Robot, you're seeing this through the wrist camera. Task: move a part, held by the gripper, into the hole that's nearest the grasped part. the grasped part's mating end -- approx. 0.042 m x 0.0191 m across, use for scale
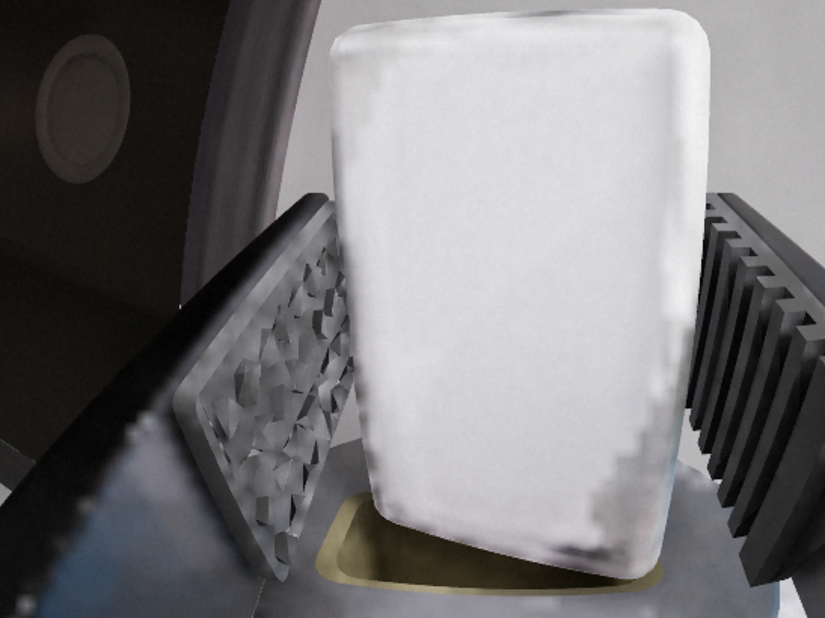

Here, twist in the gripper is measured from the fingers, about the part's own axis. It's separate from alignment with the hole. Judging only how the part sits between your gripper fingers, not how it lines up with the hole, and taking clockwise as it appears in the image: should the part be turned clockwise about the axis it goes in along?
No
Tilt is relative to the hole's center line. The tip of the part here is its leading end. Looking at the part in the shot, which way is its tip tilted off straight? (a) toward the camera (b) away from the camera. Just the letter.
b
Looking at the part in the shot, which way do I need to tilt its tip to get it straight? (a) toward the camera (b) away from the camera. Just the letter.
a
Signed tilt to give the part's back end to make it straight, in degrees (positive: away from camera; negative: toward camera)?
+6°
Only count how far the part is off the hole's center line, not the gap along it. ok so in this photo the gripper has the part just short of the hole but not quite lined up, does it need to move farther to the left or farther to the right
farther to the left
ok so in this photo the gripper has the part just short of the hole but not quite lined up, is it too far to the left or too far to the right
too far to the right
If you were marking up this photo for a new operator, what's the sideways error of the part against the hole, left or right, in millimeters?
Right, 5 mm
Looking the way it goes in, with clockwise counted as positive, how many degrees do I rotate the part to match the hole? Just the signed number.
-18
